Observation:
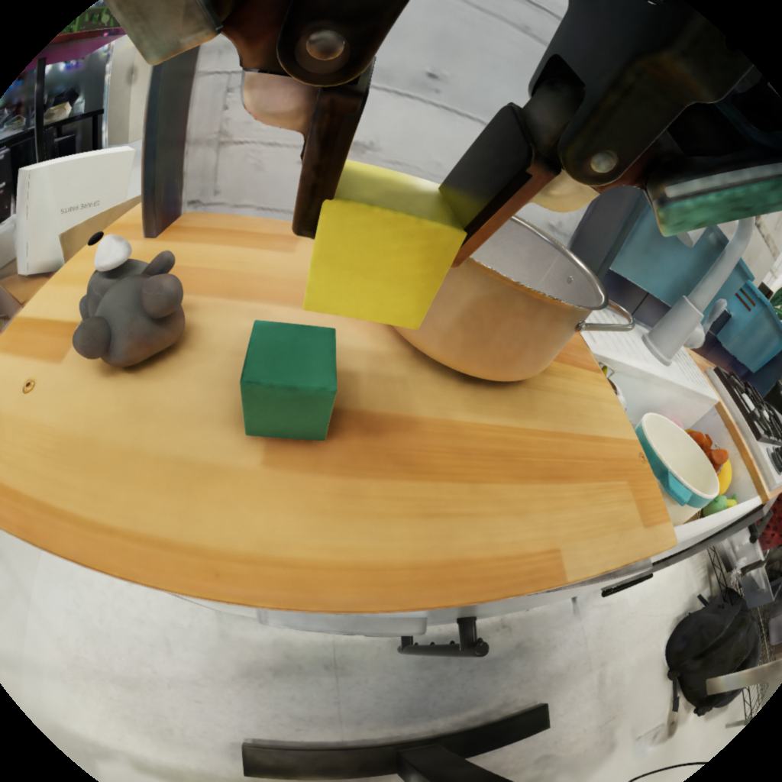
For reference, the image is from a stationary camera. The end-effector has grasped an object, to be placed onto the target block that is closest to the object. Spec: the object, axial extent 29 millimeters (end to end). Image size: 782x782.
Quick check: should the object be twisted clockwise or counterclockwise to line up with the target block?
counterclockwise

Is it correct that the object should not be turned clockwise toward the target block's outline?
Yes

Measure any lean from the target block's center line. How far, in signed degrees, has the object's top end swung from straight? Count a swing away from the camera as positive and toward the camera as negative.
-5°

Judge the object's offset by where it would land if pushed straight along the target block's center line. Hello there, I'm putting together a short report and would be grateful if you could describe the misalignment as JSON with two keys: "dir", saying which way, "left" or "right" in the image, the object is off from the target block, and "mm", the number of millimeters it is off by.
{"dir": "right", "mm": 17}

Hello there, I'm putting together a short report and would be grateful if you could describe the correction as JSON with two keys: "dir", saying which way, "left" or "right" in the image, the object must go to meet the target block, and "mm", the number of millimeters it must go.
{"dir": "left", "mm": 17}

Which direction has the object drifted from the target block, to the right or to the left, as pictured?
It has drifted to the right.

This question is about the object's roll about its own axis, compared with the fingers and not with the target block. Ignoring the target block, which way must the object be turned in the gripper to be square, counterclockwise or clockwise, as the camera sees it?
It must be turned counterclockwise in the gripper.

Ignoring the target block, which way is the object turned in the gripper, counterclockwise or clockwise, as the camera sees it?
It's turned clockwise in the gripper.

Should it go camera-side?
Yes.
